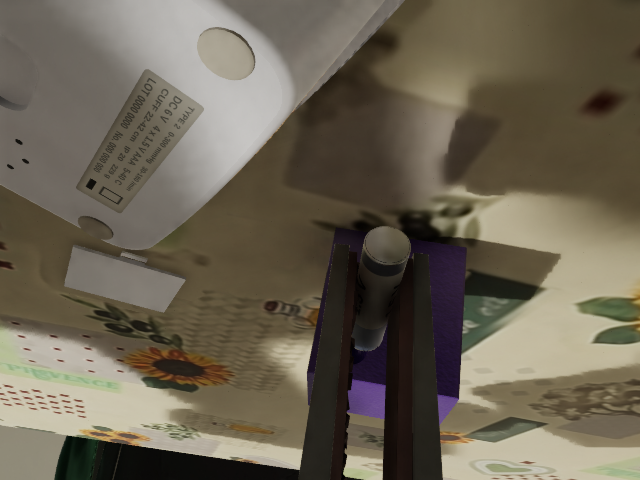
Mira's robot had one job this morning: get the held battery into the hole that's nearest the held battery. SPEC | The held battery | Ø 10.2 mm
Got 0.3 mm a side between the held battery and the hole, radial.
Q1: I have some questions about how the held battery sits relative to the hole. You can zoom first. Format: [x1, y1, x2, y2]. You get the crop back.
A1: [240, 250, 450, 460]
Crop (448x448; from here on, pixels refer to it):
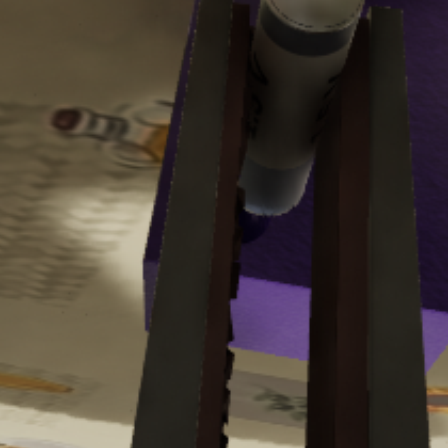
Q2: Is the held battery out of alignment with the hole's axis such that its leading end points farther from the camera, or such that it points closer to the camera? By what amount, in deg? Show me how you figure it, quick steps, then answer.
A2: If it were straight, the held battery would be seen about 23° from end-on
It's seen about 27° from end-on
Its back end leans 27 - 23 = 4° farther from the camera, so its leading end points closer to the camera
Final answer: Closer, 4°
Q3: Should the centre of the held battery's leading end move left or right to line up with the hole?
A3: Left
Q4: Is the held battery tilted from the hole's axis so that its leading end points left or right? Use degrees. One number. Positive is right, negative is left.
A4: -2
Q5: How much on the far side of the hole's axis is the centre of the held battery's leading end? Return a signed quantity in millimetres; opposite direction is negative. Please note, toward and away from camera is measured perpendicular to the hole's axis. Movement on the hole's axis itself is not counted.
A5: -7.6
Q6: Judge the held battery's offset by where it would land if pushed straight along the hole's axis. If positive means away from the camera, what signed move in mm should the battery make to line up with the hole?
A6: +7.6 mm
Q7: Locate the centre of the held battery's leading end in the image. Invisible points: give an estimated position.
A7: (264, 184)
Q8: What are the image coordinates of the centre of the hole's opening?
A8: (236, 210)
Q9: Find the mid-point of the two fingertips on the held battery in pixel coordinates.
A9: (289, 51)
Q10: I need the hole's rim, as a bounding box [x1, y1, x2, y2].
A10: [201, 177, 271, 244]
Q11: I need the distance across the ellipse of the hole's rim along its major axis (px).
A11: 71 px
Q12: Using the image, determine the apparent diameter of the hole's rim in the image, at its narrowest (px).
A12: 66 px
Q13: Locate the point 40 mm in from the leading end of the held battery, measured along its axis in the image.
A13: (309, 10)
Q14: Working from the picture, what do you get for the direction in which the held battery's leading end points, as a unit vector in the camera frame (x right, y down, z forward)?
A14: [-0.05, 0.59, 0.81]
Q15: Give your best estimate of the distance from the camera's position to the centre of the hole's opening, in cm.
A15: 19.2 cm
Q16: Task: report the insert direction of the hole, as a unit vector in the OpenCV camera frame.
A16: [-0.01, 0.53, 0.85]
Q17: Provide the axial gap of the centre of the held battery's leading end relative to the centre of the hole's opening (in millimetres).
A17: 30.4 mm
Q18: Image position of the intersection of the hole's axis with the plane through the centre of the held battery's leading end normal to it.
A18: (248, 127)
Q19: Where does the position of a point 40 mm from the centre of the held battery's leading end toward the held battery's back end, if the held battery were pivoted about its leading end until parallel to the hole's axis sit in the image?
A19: (292, 35)
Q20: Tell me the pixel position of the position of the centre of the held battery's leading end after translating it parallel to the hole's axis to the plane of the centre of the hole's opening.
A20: (249, 261)
